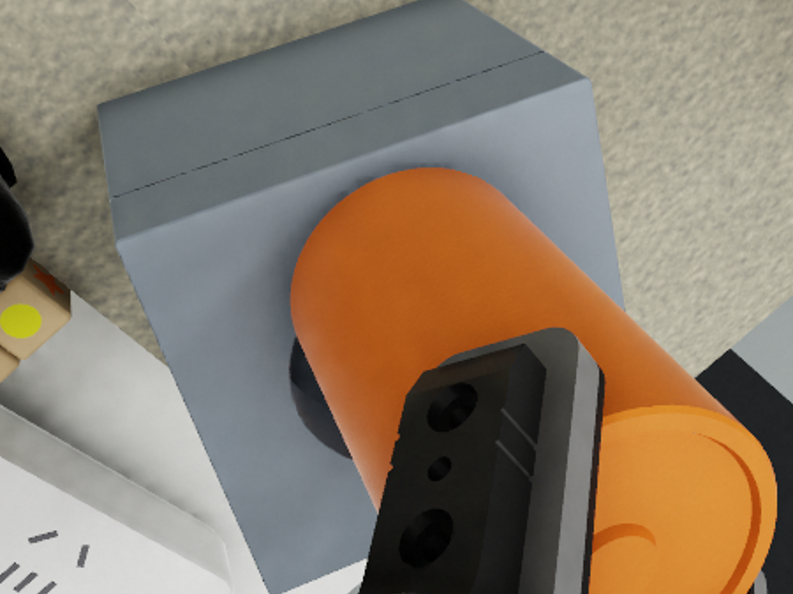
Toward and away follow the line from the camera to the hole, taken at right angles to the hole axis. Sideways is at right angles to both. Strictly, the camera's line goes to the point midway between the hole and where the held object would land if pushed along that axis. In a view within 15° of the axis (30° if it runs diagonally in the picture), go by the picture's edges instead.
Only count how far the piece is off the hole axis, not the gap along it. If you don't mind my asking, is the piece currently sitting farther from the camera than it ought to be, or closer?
closer
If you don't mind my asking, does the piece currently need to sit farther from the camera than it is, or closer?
farther
